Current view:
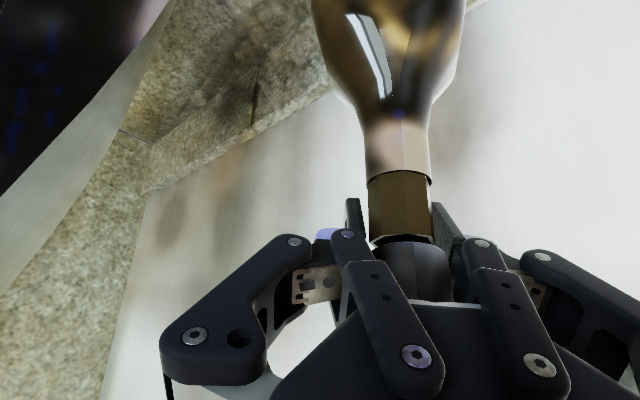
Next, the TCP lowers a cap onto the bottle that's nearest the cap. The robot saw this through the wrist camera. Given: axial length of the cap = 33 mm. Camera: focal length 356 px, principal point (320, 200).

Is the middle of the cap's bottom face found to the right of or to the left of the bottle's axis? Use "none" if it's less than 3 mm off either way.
none

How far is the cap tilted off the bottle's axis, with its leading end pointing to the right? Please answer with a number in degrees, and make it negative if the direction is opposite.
0

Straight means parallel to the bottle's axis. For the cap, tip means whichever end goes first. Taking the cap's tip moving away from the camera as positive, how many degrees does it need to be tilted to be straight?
-9°

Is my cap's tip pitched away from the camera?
Yes.

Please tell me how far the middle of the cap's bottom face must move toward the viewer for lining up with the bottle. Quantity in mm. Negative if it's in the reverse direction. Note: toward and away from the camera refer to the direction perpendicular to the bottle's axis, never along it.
+0.4
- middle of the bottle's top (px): (402, 243)
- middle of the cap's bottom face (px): (405, 257)
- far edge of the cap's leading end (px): (406, 271)
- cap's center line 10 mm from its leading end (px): (407, 282)
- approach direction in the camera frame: [0.03, -0.92, 0.40]
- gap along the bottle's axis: 5.5 mm
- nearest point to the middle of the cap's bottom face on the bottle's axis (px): (403, 257)
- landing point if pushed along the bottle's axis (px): (404, 243)
